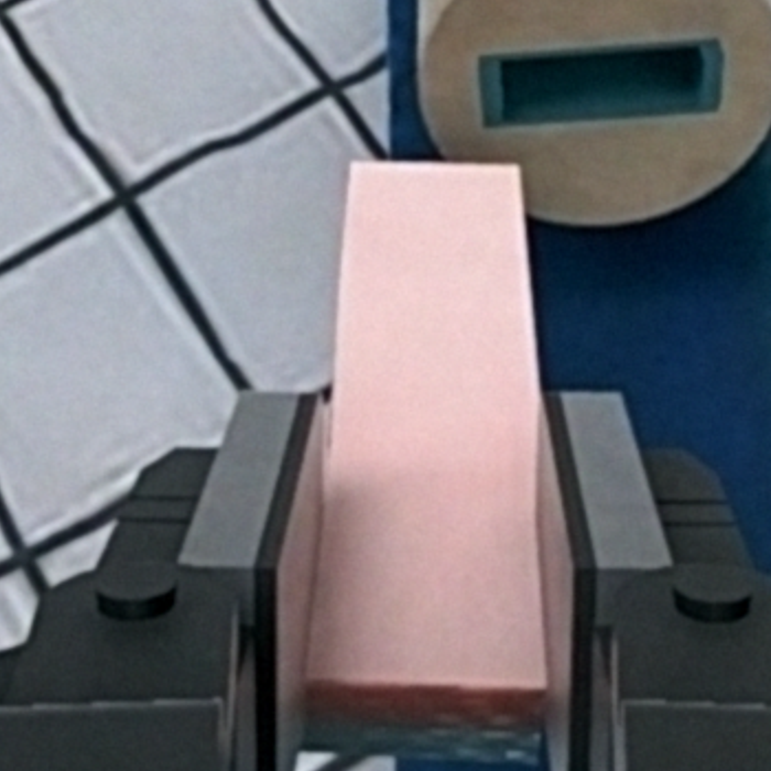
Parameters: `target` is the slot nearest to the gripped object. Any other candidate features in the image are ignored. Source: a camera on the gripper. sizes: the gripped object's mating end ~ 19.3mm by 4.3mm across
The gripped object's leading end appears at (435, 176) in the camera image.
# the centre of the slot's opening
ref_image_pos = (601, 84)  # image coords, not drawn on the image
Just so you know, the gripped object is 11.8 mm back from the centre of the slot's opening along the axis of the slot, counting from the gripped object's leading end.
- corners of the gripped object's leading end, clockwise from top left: (351, 161), (519, 163), (518, 190), (351, 188)
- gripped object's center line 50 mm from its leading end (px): (430, 495)
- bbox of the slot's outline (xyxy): [497, 45, 704, 121]
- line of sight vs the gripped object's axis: 34.9°
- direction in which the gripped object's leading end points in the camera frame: [-0.02, -0.53, 0.85]
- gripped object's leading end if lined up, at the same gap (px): (609, 144)
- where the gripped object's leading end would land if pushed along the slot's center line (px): (435, 115)
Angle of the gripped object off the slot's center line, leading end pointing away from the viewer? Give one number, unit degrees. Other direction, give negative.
2.6
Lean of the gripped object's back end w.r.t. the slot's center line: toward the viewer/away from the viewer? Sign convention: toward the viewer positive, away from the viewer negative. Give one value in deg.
2.6
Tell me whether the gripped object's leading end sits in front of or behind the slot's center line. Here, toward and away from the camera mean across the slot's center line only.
behind
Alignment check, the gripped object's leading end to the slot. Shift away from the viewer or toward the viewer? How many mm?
toward, 3.1 mm
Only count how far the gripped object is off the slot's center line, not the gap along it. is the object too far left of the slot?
yes
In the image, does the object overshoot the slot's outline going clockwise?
Yes.
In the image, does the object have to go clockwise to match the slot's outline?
No.
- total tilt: 2.6°
